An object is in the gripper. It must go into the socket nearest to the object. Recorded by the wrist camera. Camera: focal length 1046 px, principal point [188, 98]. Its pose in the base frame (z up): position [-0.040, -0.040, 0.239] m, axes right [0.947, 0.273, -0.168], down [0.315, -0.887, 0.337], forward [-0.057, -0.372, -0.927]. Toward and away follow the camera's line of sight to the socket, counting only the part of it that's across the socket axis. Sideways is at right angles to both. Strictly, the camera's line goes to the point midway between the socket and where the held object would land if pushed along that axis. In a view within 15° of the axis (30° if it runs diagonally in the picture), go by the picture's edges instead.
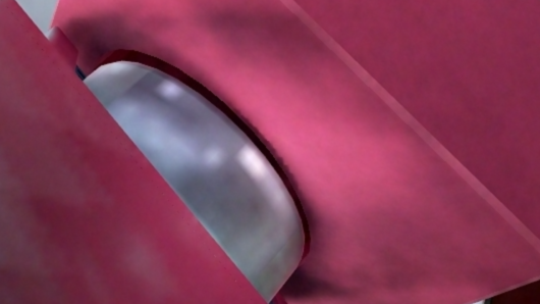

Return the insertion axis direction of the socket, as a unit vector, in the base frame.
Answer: [0.41, 0.57, -0.72]
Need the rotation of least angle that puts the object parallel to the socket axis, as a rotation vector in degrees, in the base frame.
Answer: [-1, -1, -1]
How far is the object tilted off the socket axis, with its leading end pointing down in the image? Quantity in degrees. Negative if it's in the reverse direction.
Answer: -1.0
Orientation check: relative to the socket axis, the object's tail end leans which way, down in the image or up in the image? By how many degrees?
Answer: Down, 1.0°
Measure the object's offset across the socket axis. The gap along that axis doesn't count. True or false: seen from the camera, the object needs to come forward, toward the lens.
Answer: False
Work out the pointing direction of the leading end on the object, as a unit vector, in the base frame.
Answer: [0.39, 0.58, -0.71]
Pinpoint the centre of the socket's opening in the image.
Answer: [195, 164]
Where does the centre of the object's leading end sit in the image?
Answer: [197, 165]
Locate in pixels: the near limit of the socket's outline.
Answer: [241, 119]
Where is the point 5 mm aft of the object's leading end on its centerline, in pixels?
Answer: [177, 186]
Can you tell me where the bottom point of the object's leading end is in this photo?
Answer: [296, 263]
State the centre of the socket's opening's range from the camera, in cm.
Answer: 17.2 cm
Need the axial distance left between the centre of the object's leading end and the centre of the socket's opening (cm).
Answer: 0.11 cm
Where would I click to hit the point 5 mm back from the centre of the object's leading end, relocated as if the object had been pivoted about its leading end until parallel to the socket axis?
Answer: [177, 185]
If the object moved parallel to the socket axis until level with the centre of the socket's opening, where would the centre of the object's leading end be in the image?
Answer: [202, 161]
